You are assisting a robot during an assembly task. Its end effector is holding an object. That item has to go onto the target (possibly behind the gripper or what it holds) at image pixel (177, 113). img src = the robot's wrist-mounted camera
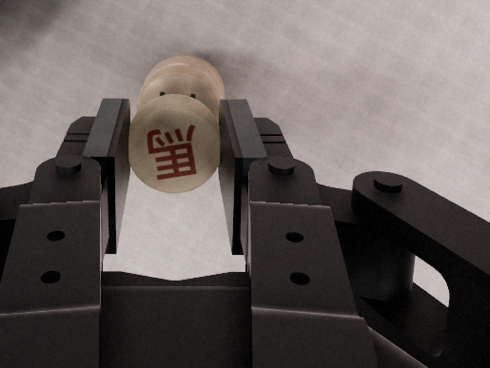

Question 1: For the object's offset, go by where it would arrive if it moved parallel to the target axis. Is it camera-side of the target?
No.

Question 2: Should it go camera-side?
Yes.

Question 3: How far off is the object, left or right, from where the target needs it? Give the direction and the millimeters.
0.9 mm right

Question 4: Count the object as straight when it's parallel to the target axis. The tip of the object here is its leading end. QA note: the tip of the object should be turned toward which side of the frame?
Right
